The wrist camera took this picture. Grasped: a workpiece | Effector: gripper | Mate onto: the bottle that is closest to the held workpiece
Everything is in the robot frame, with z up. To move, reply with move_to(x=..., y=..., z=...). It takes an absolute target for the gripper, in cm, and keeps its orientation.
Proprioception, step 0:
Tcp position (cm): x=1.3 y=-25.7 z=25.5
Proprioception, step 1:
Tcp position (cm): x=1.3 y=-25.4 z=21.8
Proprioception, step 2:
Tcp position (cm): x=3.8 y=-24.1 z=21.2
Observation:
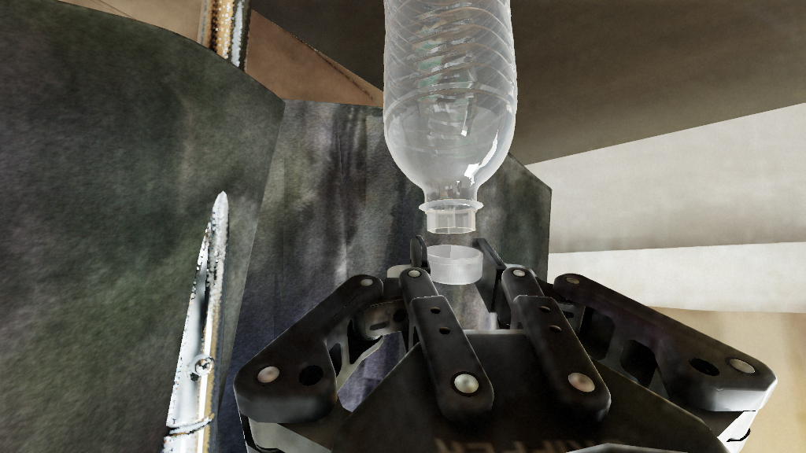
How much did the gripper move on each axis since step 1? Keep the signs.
x=2.5 y=1.3 z=-0.6
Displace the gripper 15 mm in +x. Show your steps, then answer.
Now at x=3.8 y=-24.1 z=21.2
Move by x=1.5 y=0.0 z=0.0
x: 3.8 + 1.5 = 5.3
y: -24.1 + 0.0 = -24.1
z: 21.2 + 0.0 = 21.2
So: move_to(x=5.3, y=-24.1, z=21.2)
